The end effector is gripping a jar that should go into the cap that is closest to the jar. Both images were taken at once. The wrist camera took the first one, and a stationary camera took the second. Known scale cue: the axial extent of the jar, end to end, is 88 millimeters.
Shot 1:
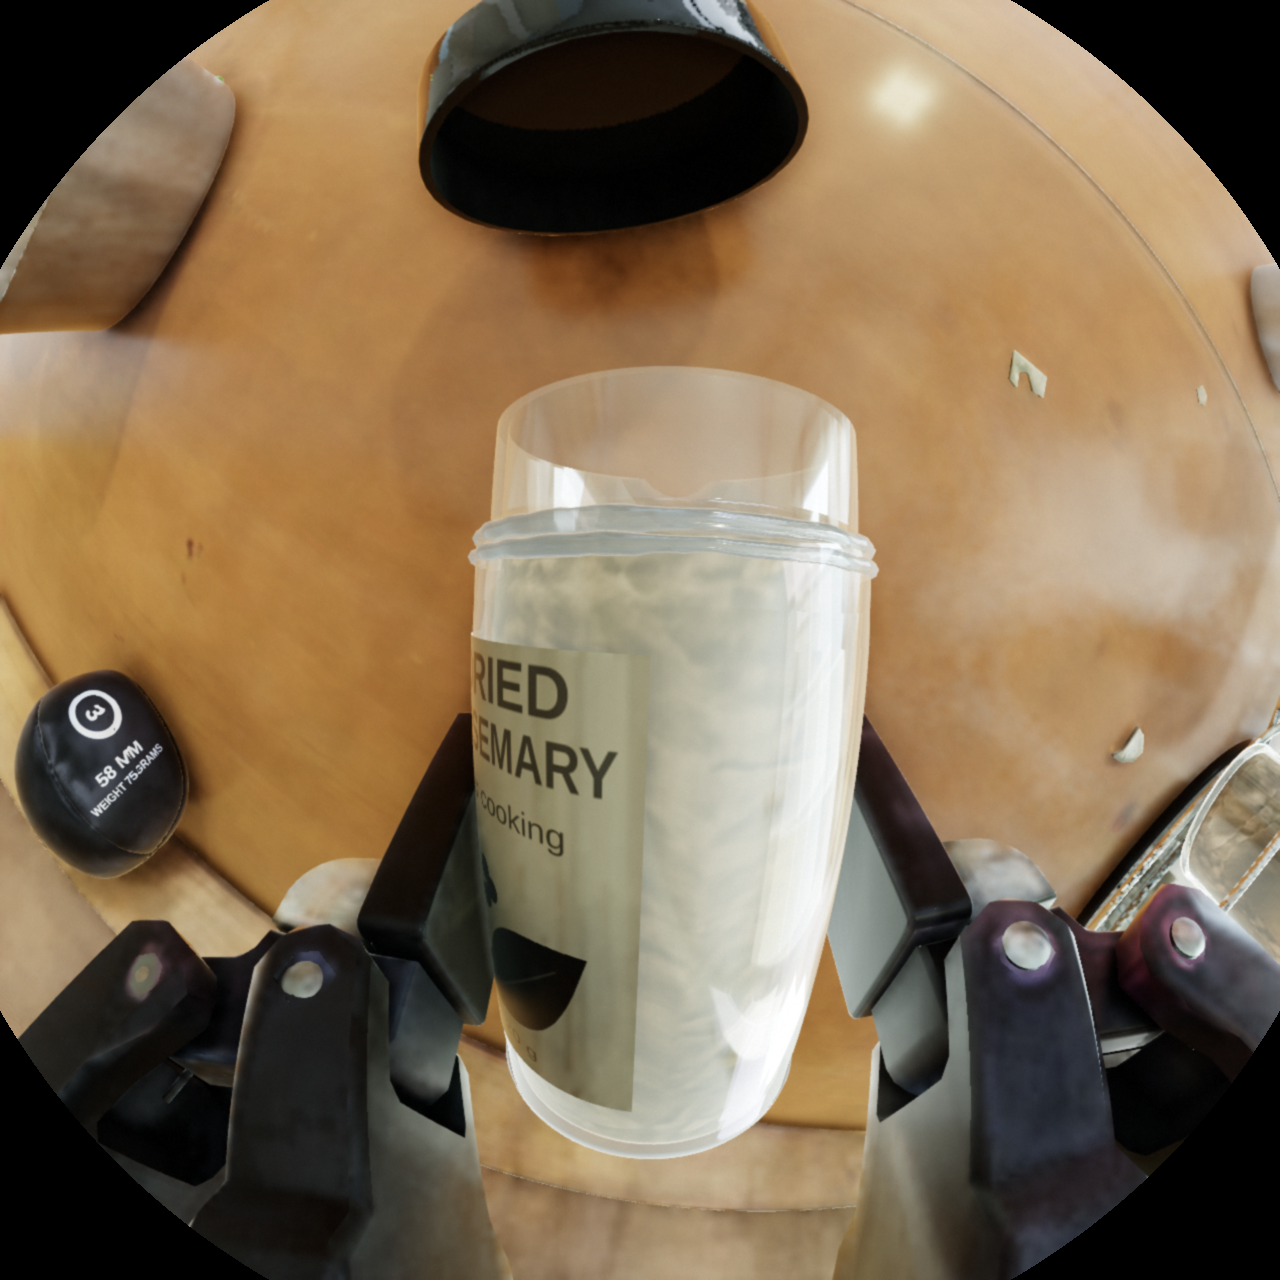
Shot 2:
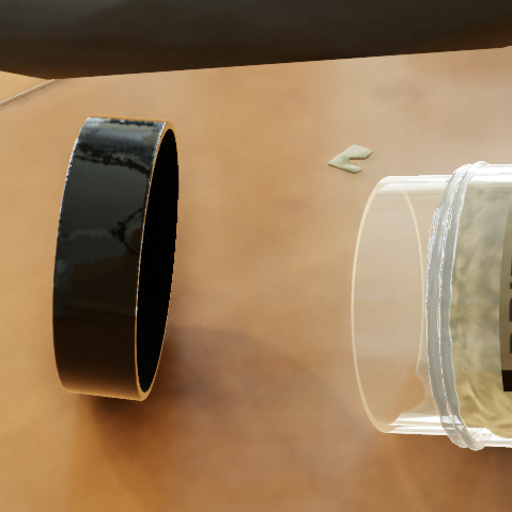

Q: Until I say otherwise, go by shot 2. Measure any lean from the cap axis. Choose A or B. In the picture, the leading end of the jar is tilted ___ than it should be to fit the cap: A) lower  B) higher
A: A

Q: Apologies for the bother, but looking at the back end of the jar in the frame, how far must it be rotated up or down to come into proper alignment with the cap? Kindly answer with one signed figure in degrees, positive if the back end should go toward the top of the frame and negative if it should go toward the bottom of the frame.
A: -5°

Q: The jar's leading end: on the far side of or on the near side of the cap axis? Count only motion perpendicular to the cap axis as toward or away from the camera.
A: far side

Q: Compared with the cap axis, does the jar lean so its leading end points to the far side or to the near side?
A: far side

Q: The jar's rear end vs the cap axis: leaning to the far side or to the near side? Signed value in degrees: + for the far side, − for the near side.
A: -17
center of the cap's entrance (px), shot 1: (617, 154)
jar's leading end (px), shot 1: (676, 442)
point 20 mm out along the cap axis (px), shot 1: (645, 296)
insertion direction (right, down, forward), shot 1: [-0.16, -0.94, -0.31]
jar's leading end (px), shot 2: (390, 305)
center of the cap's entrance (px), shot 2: (158, 261)
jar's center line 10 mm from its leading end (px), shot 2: (453, 305)
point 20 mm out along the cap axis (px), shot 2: (285, 273)
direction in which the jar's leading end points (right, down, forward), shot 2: [-0.90, -0.03, 0.44]
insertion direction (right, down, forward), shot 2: [-0.98, -0.10, 0.15]
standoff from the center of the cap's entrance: 36 mm
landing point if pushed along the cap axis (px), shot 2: (158, 282)
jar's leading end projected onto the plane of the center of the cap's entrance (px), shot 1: (626, 172)
